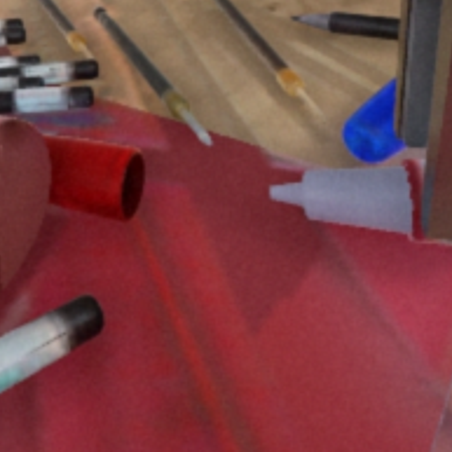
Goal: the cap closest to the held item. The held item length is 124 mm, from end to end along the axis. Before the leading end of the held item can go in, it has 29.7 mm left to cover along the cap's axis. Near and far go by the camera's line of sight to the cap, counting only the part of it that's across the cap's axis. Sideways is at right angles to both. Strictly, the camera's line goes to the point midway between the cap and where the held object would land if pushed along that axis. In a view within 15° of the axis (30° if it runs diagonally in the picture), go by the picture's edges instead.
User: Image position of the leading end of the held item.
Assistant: (270, 192)

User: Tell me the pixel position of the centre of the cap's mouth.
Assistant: (133, 185)

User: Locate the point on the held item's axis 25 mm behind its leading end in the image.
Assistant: (410, 200)

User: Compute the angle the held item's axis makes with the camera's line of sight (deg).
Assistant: 87°

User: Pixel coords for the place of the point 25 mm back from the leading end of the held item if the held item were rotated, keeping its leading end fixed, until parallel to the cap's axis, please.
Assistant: (412, 220)

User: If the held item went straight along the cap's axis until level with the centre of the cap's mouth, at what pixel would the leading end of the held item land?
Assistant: (131, 165)

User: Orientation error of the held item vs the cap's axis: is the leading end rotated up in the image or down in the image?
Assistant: Down

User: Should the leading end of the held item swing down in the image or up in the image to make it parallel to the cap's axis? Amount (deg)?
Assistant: Up, 8°

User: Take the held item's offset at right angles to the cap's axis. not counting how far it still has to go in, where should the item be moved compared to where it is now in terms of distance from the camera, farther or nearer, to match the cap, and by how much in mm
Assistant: farther, 3 mm
